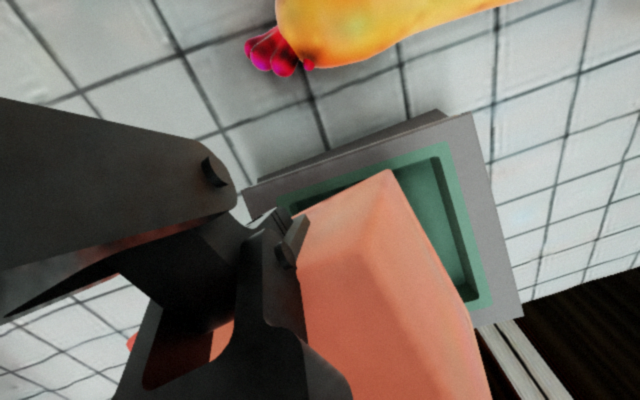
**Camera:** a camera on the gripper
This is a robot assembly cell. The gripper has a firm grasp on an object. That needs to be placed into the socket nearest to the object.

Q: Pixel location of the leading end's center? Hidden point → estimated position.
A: (355, 271)
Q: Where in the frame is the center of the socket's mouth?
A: (384, 251)
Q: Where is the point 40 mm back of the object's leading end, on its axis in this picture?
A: (333, 337)
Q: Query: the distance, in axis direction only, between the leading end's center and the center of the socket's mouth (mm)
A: 9.9 mm
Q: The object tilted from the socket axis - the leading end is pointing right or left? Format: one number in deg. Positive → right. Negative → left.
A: 13
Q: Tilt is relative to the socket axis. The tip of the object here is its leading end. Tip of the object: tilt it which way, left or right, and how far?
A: 13° to the left
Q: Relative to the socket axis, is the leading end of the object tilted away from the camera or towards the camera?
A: Towards
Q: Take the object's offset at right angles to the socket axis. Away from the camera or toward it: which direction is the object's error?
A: Away from the camera.
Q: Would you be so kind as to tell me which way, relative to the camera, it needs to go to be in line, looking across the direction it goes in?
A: Toward the camera
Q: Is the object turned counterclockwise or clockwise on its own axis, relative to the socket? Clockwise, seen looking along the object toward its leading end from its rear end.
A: Counterclockwise
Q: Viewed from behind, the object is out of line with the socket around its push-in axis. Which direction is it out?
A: Counterclockwise
